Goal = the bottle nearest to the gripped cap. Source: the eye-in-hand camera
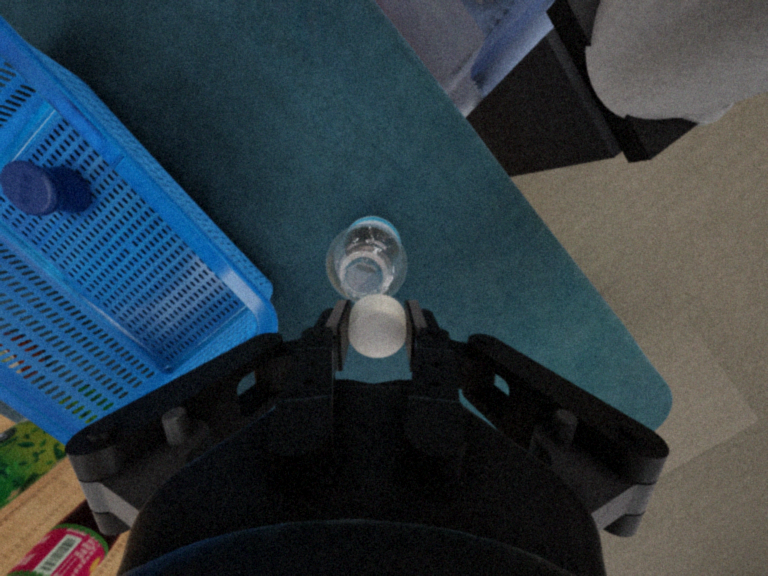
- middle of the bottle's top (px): (361, 282)
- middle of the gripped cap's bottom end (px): (377, 318)
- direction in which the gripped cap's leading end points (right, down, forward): [0.00, -0.42, 0.91]
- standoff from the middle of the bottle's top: 15 mm
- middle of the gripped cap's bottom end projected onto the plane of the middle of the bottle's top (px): (378, 308)
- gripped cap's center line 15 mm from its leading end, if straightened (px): (377, 330)
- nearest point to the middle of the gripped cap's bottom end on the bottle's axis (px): (359, 290)

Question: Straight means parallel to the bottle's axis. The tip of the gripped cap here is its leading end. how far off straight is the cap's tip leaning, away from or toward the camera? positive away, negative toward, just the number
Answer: -7.4°

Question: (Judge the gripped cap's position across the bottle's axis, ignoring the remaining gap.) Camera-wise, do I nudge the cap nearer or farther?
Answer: nearer

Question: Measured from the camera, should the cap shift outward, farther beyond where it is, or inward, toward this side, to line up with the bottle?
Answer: Inward
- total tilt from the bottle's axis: 7.5 deg
